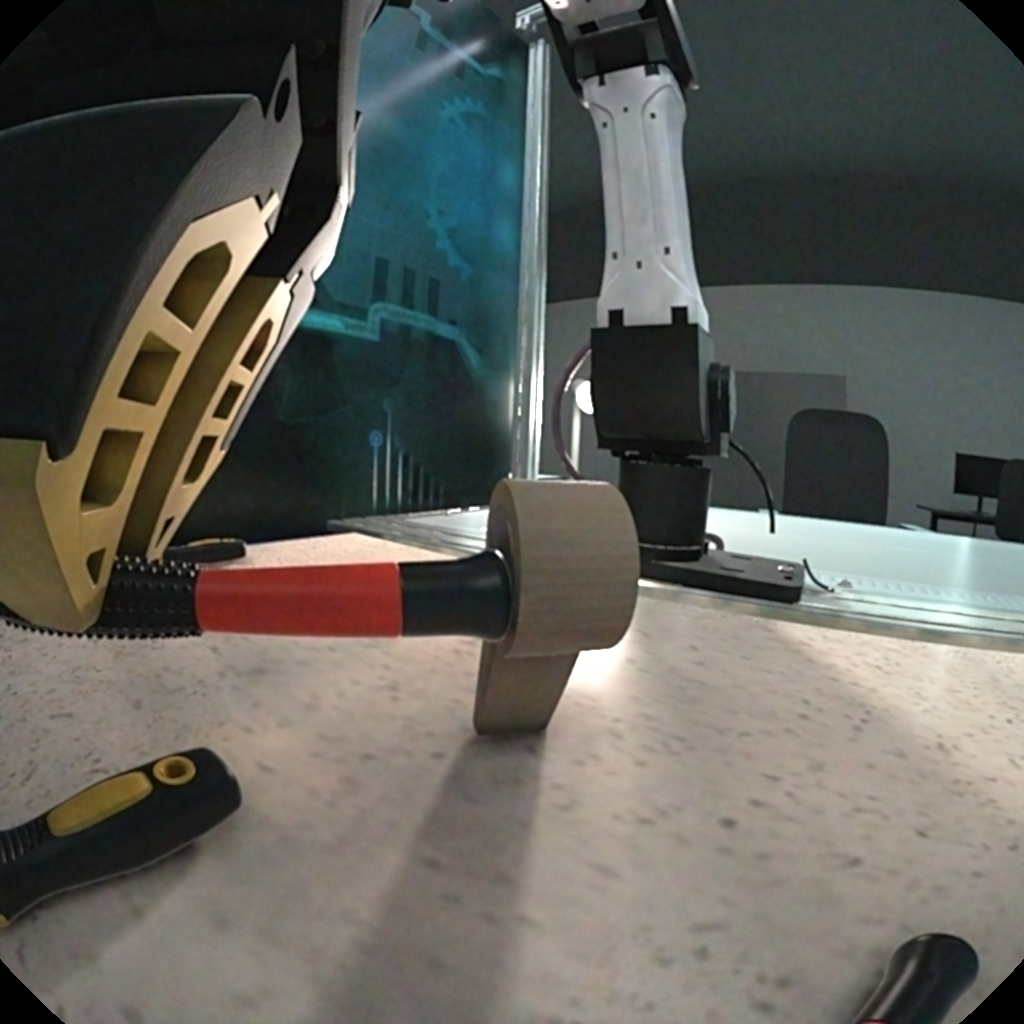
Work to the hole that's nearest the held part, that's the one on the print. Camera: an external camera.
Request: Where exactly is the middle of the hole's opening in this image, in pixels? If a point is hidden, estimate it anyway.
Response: [499, 568]
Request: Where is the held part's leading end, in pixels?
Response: [500, 595]
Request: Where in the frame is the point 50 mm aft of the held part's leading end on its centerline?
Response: [196, 600]
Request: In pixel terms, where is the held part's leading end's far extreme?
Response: [487, 594]
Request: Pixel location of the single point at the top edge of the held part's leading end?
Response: [498, 549]
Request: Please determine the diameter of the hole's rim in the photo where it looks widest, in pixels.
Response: 109 px
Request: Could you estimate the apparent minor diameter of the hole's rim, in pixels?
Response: 22 px
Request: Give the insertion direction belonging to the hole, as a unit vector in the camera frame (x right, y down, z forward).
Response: [0.97, 0.02, 0.23]
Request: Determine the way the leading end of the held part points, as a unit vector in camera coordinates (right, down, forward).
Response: [0.94, 0.00, 0.34]
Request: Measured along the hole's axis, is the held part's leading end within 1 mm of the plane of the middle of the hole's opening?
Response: yes
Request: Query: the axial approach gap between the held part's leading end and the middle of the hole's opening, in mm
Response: 0.8 mm
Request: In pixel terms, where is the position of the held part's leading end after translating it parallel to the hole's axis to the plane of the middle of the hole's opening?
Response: [505, 595]
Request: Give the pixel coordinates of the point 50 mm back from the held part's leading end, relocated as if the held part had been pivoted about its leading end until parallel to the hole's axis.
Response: [208, 590]
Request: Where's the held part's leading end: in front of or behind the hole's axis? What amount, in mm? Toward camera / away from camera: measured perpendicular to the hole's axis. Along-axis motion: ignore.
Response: in front, 4.4 mm
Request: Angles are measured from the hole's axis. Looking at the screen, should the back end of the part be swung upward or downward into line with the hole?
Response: upward
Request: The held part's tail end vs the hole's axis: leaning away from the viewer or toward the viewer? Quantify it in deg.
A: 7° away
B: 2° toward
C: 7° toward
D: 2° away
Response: C
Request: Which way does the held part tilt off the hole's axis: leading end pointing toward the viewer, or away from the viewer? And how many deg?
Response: away, 7°
